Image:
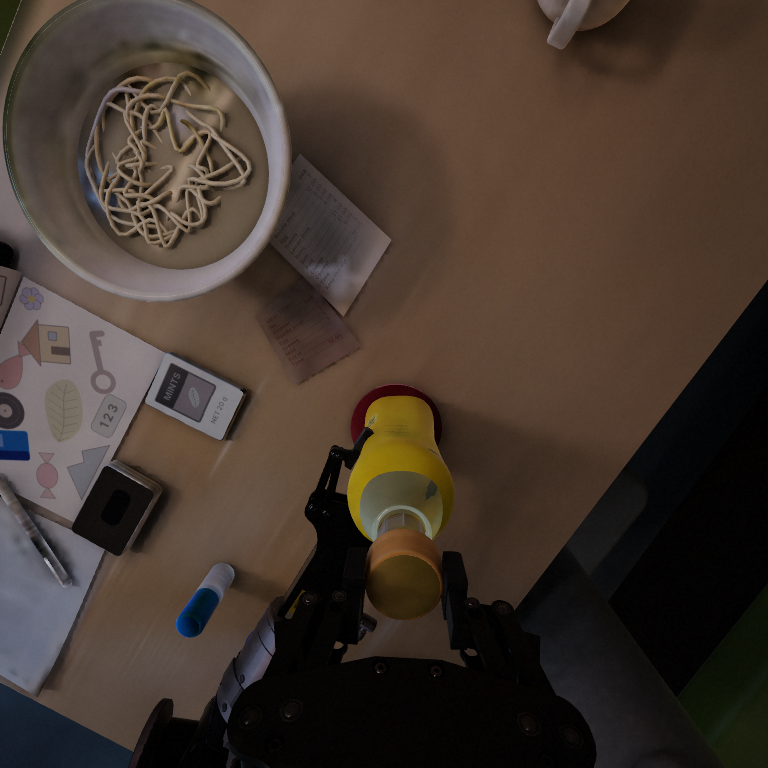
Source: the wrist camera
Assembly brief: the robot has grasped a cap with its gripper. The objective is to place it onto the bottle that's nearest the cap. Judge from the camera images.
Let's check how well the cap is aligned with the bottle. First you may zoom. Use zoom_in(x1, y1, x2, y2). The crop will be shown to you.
zoom_in(310, 430, 490, 610)
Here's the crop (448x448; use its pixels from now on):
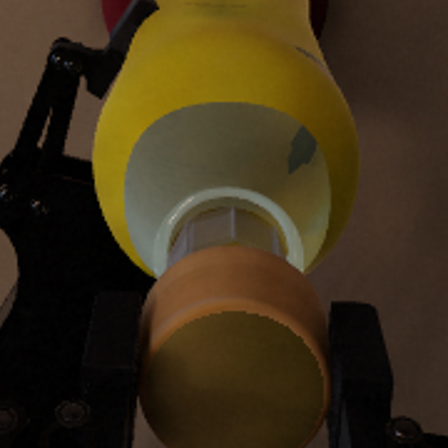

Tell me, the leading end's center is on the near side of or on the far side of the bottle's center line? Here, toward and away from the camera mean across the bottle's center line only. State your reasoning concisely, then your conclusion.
Leading end at x=233, y=329, bottle at x=229, y=295
Gap along the axis ≈ 31.4 mm
Pushed straight on, it lands at x=229, y=236
Its miss has a component of 58.9 px to the near side
Scale that way ≈ 4.63 px/mm
Offset = 58.9 / 4.63 = 12.7 mm
Answer: Near side

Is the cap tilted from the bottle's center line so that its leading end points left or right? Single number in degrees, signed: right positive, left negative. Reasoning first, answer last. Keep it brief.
Leading end at x=233, y=329
10 mm back along its center line: x=234, y=366
If it were straight, that would be at x=234, y=365
The difference has a component of 0.2 px left
At about 6.26 px/mm, that's 0.2 / 6.26 = 0.0 mm
Its rear end leans asin(0.0 / 10) = 0° that way
Answer: 0

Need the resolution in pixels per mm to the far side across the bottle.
4.6

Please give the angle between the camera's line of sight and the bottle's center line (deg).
31°

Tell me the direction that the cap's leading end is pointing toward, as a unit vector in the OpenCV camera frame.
[0.03, -0.19, 0.98]

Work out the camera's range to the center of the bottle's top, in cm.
23.0 cm

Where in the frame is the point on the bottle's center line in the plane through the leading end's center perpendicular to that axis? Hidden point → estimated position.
x=232, y=396
